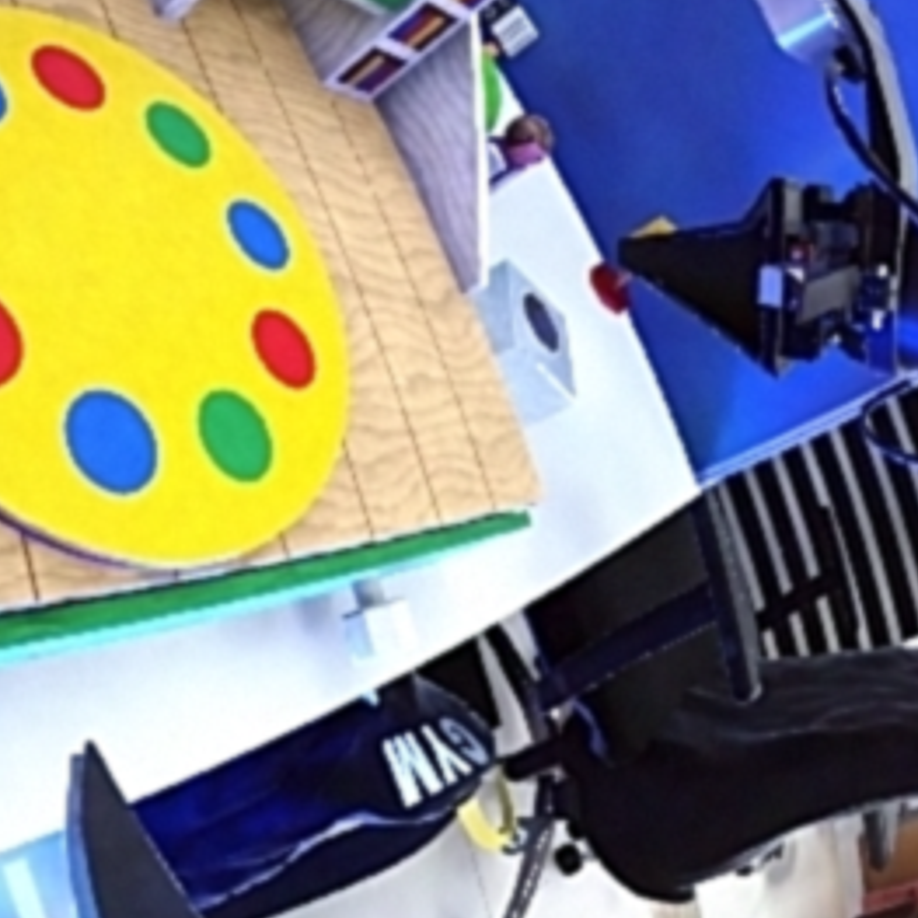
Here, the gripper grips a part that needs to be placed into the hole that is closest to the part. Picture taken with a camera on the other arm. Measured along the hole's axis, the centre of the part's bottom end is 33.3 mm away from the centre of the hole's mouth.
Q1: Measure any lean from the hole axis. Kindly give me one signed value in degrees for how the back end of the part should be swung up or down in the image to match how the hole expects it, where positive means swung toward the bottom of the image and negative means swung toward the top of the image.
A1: +6.9°
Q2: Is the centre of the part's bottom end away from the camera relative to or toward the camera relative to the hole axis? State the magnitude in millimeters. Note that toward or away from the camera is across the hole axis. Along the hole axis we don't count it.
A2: Hard to tell from this view: probably between 10.0 mm toward and 8.0 mm away. A closer look or another angle would help.
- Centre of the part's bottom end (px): (606, 291)
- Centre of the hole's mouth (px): (541, 322)
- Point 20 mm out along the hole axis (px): (580, 300)
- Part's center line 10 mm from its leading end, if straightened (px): (627, 279)
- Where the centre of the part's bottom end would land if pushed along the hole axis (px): (541, 328)
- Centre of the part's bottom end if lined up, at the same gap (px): (606, 285)
